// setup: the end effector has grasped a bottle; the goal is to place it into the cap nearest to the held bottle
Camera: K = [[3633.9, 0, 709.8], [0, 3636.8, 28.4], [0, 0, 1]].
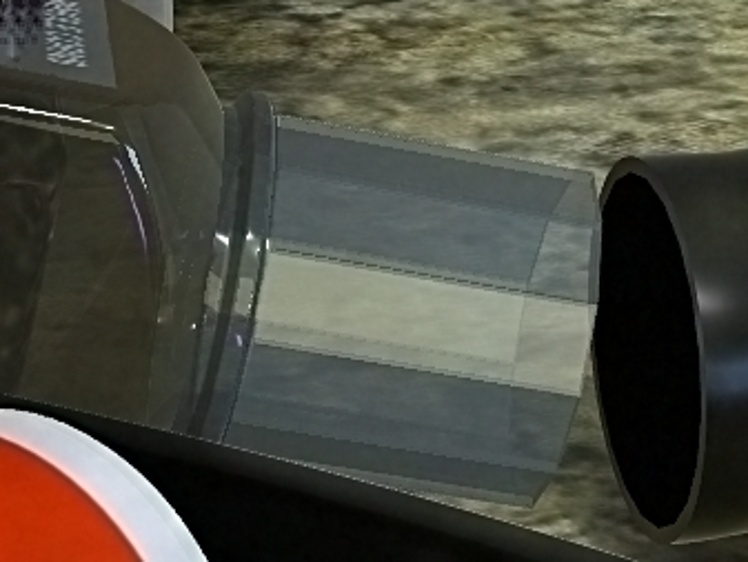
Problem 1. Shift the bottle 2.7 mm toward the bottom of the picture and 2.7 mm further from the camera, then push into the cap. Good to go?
Not yet. Tilt the bottle's back end 15 deg toward the bottom of the picture and 2 deg nearer to the camera, pivoting on its leading end. Then make that move, and push it straight in.
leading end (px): [553, 336]
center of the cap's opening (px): [644, 350]
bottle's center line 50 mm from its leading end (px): [131, 264]
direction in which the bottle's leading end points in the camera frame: [0.95, 0.18, 0.24]
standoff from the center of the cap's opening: 11.8 mm
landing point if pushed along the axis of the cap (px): [649, 327]
